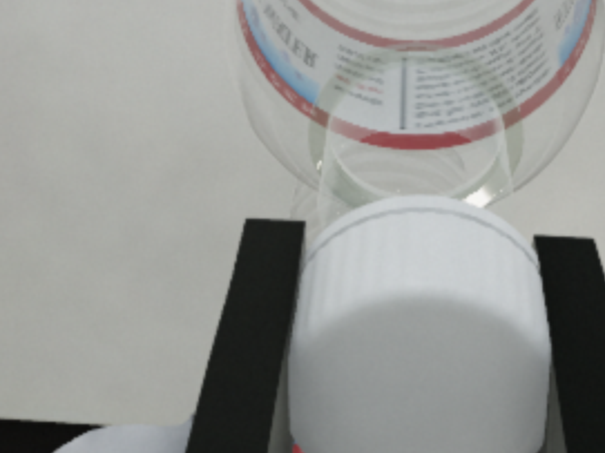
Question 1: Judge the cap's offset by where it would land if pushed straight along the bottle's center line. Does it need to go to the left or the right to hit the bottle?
left
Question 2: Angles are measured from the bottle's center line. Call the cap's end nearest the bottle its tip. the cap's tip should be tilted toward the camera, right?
yes
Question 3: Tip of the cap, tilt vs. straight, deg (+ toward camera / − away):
-5.3°
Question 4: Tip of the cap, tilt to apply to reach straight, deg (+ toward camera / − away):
5.3°
